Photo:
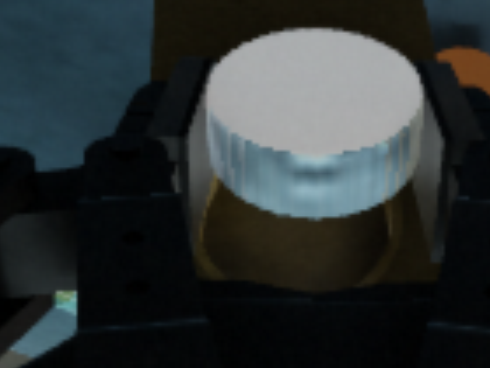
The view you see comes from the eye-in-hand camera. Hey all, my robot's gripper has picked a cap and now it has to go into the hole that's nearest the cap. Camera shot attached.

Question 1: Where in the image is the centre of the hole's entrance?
[295, 213]
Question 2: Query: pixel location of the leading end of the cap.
[314, 145]
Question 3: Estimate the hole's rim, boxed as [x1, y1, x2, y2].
[198, 130, 392, 305]
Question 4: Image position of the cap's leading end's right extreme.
[418, 145]
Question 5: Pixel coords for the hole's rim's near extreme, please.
[294, 305]
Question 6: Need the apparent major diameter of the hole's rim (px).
194 px
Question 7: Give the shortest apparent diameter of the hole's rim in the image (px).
173 px
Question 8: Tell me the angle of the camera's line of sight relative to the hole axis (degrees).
25°
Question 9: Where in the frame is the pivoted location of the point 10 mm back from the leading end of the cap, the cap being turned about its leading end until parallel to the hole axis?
[314, 117]
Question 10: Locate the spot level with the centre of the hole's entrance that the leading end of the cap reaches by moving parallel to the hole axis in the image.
[312, 195]
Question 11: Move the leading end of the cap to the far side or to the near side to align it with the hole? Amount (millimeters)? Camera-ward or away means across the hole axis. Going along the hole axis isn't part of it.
Near side, 4.2 mm
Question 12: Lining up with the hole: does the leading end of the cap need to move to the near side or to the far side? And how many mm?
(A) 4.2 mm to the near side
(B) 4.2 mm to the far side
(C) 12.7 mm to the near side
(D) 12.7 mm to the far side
A
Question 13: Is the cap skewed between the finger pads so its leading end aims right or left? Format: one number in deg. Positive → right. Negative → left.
0
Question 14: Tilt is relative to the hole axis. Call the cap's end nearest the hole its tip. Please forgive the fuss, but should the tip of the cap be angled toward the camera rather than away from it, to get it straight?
No
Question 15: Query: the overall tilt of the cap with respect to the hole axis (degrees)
21°
